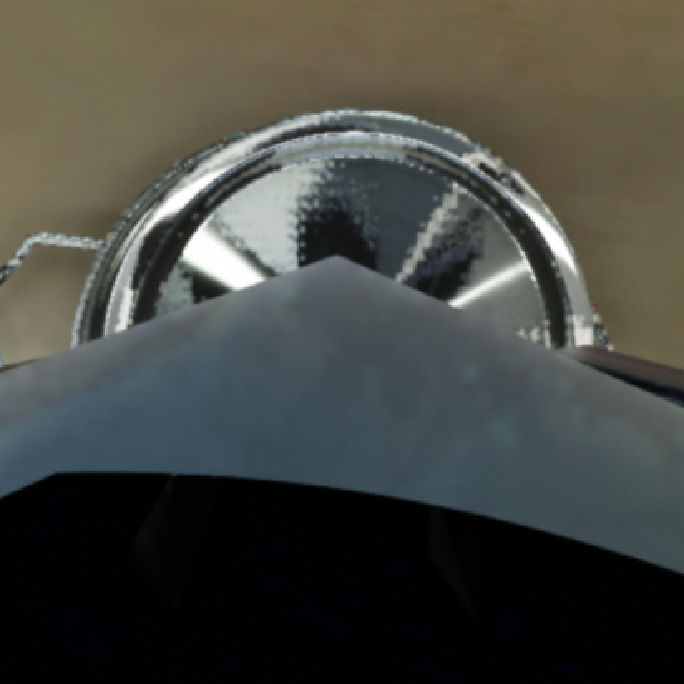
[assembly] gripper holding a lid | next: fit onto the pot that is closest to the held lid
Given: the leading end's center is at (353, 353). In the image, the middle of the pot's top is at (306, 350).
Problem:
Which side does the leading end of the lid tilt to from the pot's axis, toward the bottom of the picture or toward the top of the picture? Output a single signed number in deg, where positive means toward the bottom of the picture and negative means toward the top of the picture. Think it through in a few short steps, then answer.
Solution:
Leading end at (353, 353)
10 mm back along its center line: (354, 370)
If it were straight, that would be at (354, 359)
The difference has a component of 11.1 px toward the bottom of the picture
At about 5.41 px/mm, that's 11.1 / 5.41 = 2.1 mm
Its rear end leans asin(2.1 / 10) = 12° that way, so its leading end points toward the top of the picture
Answer: -12
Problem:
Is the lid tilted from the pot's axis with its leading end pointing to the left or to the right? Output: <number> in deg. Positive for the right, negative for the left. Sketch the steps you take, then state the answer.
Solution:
Leading end at (353, 353)
10 mm back along its center line: (354, 370)
If it were straight, that would be at (354, 359)
The difference has a component of 0.2 px to the left
At about 5.24 px/mm, that's 0.2 / 5.24 = 0.0 mm
Its rear end leans asin(0.0 / 10) = 0° that way
Answer: 0
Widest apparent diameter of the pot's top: 481 px
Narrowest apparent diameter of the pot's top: 461 px
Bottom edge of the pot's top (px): (302, 600)
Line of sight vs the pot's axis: 6°
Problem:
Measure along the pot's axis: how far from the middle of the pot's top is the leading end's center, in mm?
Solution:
Can't tell exactly from nearly end-on: probably 0 to 18 mm. A side view would help.
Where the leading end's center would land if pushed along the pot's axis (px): (351, 346)
